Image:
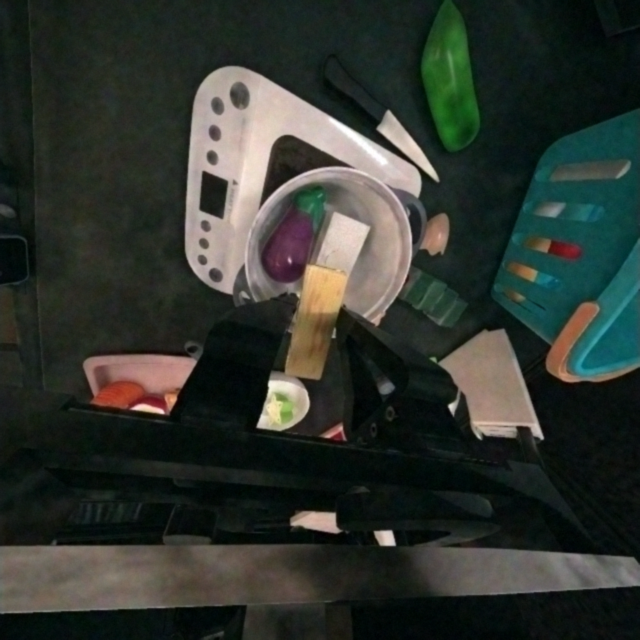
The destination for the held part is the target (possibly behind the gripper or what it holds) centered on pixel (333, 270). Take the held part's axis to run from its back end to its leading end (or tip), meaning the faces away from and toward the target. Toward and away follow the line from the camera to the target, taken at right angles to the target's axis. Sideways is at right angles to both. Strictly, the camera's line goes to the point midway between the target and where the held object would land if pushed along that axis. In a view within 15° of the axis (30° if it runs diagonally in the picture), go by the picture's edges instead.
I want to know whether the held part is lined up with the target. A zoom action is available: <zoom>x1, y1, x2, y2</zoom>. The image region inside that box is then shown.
<zoom>140, 60, 520, 440</zoom>
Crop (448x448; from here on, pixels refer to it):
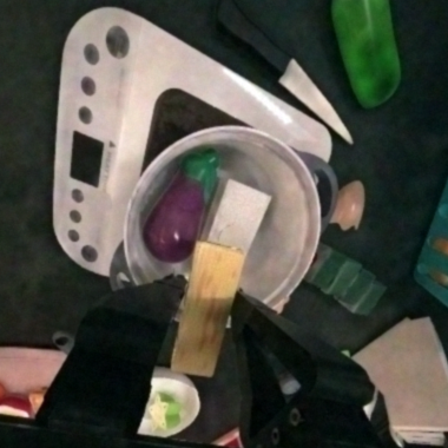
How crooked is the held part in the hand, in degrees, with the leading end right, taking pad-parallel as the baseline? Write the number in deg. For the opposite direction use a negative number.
0
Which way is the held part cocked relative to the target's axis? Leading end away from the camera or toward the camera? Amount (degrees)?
Away, 13 deg
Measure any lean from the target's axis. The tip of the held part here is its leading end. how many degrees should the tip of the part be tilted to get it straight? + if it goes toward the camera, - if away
+13°
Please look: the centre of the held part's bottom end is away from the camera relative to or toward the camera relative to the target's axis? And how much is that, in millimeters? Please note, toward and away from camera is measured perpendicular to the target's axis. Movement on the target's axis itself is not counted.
Away, 19.8 mm
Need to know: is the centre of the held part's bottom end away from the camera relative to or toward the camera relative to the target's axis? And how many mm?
Away, 19.8 mm
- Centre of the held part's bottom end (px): [204, 309]
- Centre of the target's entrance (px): [228, 248]
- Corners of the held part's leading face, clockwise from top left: [196, 238], [242, 249], [210, 368], [170, 363]
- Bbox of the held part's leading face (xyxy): [170, 238, 242, 368]
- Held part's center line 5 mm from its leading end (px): [205, 312]
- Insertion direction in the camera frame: [-0.19, -0.52, 0.83]
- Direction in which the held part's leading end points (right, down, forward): [-0.12, -0.32, 0.94]
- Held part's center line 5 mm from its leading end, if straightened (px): [205, 314]
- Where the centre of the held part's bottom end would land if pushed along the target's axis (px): [199, 294]
